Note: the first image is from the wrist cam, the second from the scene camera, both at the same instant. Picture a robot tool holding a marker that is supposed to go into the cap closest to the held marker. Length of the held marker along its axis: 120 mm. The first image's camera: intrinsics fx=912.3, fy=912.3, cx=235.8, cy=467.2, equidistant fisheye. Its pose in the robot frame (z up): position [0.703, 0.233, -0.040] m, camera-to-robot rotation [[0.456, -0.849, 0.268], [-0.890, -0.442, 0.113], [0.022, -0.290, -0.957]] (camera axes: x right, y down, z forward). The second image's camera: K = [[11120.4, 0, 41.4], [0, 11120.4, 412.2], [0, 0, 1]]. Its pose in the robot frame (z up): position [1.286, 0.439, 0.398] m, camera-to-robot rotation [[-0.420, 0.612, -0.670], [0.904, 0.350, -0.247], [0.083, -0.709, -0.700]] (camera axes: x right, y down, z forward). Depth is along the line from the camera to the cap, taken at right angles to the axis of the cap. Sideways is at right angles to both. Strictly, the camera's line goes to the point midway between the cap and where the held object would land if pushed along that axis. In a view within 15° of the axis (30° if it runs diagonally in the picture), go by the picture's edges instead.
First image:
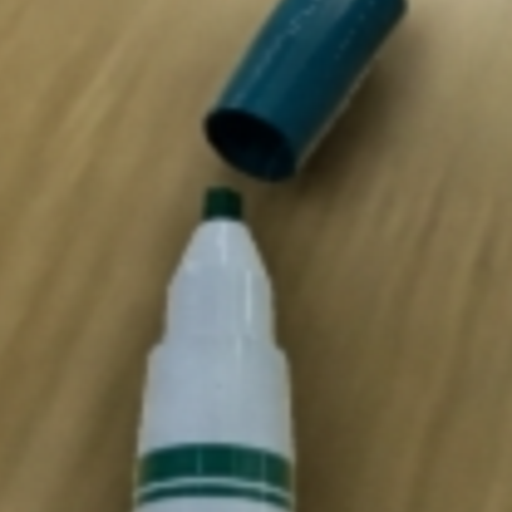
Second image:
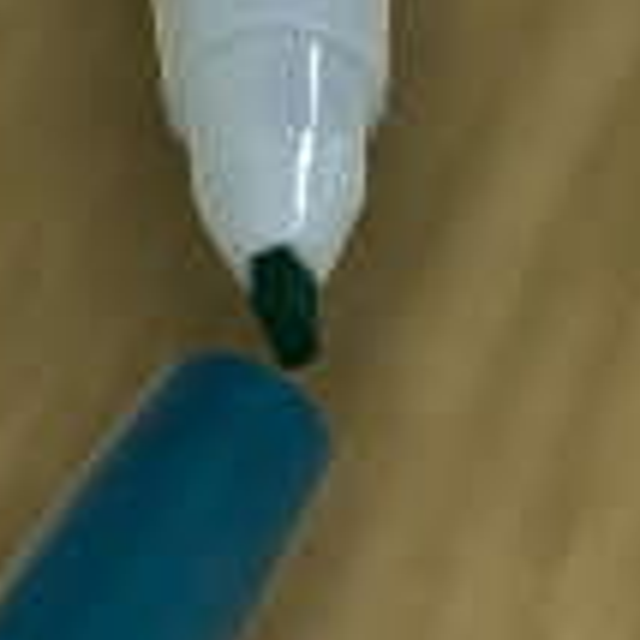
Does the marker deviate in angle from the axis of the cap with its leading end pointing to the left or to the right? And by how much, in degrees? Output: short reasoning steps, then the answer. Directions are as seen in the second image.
Leading end at [292, 353]
30 mm back along its center line: [279, 55]
If it were straight, that would be at [464, 93]
The difference has a component of 175.1 px to the left
At about 14.09 px/mm, that's 175.1 / 14.09 = 12.4 mm
Its rear end leans asin(12.4 / 30) = 24° that way, so its leading end points to the right
=> Right, 24 degrees

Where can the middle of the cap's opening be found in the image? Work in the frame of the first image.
[249, 146]

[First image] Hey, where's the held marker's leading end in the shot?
[219, 186]

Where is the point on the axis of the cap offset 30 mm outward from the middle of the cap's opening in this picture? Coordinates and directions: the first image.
[133, 327]

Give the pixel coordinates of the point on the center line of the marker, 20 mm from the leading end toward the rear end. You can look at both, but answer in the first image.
[214, 327]

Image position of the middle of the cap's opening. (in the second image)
[242, 430]

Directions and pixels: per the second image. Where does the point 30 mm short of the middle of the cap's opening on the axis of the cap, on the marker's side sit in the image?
[416, 166]

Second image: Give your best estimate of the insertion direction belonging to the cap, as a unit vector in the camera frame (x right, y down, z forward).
[-0.42, 0.62, -0.66]

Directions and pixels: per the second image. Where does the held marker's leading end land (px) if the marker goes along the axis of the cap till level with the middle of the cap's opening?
[245, 424]

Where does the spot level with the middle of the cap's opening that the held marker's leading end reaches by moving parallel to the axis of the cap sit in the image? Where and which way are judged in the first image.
[248, 142]
